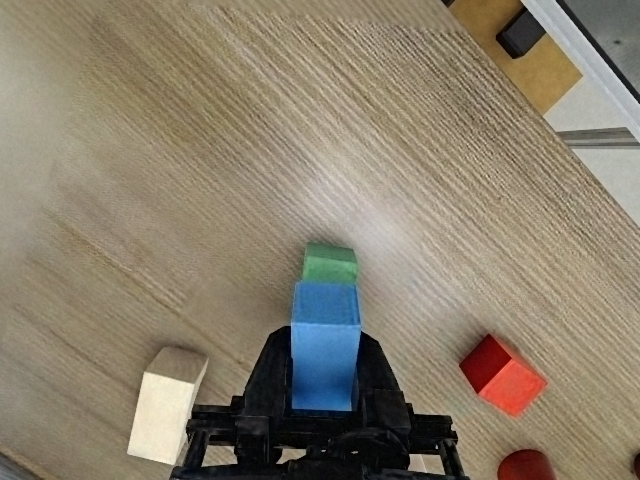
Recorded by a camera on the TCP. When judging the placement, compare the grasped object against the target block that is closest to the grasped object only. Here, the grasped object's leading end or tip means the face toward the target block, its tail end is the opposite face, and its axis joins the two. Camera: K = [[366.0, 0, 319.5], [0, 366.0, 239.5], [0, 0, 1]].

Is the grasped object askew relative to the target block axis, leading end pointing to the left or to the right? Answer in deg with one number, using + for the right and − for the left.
1.3
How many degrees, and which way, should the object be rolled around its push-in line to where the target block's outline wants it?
5.1° clockwise.
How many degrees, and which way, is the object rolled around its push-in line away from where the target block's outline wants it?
5.1° counterclockwise.
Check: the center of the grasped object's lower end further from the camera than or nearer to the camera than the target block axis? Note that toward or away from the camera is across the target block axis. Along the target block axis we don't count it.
further
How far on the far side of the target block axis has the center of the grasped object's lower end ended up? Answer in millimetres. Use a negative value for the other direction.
3.6
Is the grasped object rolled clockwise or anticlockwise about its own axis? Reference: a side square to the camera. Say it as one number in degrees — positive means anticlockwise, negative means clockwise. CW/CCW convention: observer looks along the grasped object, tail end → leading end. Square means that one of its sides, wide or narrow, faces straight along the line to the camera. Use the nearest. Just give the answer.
-3.2
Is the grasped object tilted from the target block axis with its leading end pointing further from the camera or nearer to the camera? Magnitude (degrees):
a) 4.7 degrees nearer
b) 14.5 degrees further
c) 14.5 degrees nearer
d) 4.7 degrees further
c
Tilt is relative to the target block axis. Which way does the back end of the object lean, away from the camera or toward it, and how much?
Away from the camera, 14.5 degrees.
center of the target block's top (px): [324, 309]
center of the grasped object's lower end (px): [322, 329]
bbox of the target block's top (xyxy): [290, 254, 360, 359]
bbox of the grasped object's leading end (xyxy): [293, 280, 356, 371]
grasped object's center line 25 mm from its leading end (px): [322, 369]
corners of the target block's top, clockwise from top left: [305, 254], [360, 262], [342, 359], [290, 353]
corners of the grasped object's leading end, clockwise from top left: [295, 280], [356, 284], [345, 371], [293, 369]
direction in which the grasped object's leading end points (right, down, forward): [0.01, -0.48, 0.88]
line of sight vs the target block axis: 24.8 degrees
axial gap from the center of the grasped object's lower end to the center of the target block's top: 16.4 mm
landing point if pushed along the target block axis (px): [322, 315]
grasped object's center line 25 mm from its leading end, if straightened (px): [323, 357]
